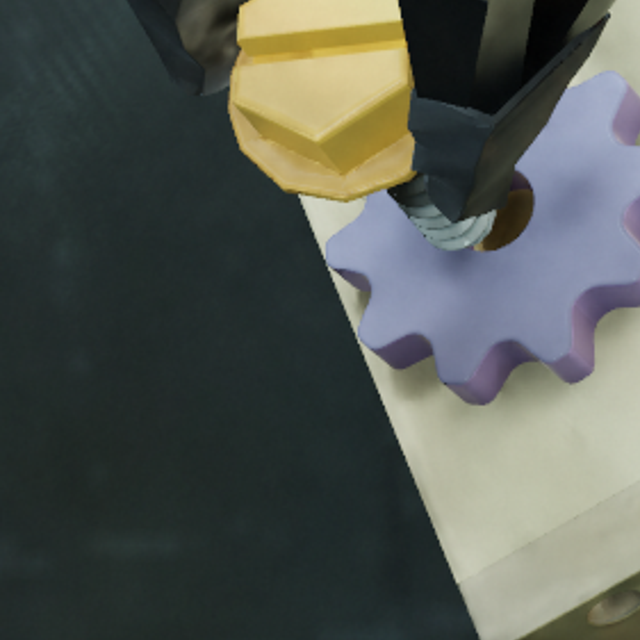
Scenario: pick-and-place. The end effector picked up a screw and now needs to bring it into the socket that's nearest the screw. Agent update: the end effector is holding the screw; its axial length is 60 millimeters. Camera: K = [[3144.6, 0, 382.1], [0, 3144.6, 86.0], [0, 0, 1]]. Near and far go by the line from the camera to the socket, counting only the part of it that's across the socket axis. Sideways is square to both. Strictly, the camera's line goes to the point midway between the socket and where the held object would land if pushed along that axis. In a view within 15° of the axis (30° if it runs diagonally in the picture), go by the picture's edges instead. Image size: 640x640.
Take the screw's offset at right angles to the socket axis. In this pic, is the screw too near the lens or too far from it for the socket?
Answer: Too far

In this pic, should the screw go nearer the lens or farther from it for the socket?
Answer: Nearer

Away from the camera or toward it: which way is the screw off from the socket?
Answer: away

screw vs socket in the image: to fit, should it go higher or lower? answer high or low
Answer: high

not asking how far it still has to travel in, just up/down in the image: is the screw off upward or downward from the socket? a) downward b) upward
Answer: a

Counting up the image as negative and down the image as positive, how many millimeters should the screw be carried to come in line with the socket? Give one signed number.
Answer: -3.9 mm

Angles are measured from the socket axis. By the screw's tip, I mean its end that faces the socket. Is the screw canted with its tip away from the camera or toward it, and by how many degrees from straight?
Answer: Tip away from the camera, 6°
